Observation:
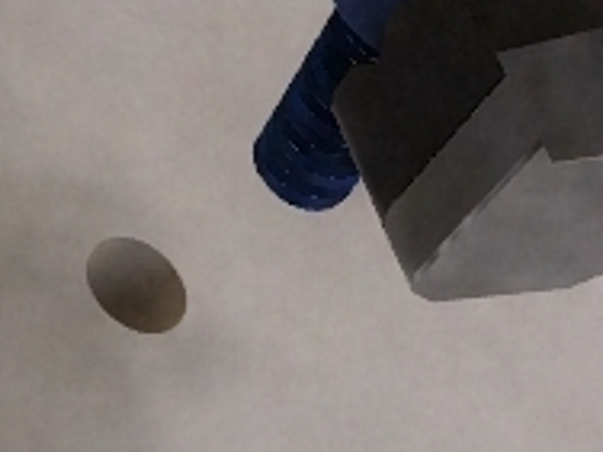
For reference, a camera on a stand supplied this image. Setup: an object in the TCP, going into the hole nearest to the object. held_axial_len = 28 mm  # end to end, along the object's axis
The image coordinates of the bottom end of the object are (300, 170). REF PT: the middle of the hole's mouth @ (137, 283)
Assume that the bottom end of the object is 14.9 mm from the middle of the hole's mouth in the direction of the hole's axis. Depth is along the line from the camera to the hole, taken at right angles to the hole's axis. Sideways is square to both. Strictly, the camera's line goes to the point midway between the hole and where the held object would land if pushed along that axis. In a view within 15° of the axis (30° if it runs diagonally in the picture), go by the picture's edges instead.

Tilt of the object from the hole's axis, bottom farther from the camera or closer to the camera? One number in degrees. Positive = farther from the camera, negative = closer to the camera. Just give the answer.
8
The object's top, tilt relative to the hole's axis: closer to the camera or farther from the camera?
Closer
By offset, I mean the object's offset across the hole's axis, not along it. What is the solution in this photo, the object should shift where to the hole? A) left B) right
A
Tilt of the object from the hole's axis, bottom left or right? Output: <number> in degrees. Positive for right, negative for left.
6
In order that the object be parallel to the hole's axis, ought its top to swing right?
Yes
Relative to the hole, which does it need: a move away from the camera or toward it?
toward
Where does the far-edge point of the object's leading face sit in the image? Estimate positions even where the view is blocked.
(325, 140)
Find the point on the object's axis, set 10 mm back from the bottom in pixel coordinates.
(353, 92)
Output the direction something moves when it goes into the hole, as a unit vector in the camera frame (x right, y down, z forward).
[-0.41, 0.57, 0.71]
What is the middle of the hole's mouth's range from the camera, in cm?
14.8 cm
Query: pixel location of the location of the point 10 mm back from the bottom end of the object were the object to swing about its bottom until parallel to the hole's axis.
(372, 92)
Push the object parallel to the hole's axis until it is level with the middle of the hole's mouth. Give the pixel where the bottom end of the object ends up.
(205, 272)
